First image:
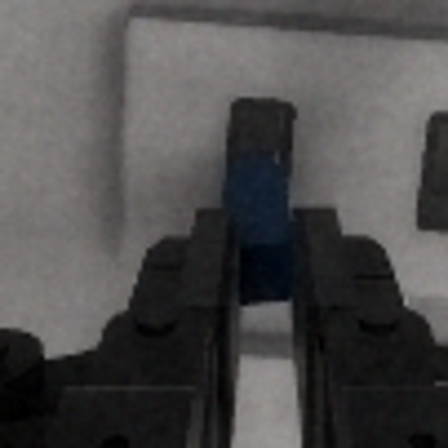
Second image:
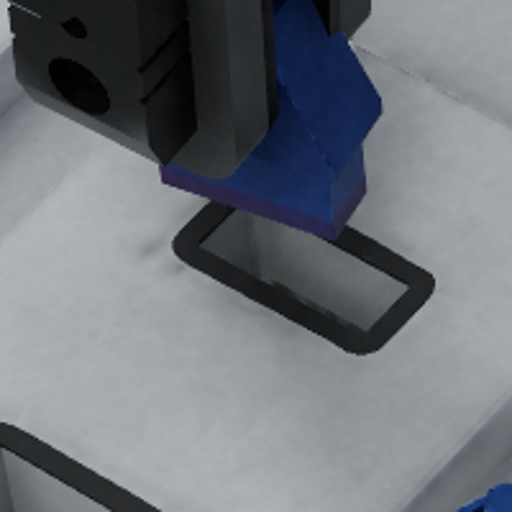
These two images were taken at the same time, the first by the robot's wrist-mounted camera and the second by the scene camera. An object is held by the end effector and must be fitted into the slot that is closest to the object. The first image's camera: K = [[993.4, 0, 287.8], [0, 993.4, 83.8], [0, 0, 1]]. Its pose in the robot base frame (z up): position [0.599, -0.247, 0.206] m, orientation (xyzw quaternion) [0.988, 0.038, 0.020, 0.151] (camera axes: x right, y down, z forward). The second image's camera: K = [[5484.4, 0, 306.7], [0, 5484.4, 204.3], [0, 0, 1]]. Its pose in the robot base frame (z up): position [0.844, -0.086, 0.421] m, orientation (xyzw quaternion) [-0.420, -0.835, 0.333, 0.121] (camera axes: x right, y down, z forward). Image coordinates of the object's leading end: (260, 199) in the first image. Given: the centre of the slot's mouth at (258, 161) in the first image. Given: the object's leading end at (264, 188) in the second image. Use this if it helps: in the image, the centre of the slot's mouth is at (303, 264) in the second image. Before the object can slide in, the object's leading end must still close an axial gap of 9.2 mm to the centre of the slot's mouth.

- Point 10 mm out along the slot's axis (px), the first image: (258, 183)
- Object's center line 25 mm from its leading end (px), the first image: (264, 267)
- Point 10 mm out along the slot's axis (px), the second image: (295, 193)
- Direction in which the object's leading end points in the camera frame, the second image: [0.09, 0.65, 0.76]
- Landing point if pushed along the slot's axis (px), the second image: (272, 253)
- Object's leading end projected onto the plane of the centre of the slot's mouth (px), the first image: (260, 178)
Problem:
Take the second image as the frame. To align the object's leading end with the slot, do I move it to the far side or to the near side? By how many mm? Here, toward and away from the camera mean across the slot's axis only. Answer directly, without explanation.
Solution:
Near side, 1.8 mm
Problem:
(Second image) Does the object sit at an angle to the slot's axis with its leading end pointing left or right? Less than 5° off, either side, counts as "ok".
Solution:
ok
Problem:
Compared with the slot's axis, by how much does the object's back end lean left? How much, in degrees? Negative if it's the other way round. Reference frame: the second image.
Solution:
1
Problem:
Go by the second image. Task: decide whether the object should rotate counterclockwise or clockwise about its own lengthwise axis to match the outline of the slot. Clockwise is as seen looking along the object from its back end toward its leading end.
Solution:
Clockwise
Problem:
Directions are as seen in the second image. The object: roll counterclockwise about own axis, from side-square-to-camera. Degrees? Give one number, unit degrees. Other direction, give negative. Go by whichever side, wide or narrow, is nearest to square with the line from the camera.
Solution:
-34
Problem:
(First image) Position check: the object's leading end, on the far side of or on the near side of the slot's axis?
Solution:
Far side
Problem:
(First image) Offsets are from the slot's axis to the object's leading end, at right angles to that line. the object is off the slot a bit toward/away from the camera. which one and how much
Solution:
away, 3.2 mm
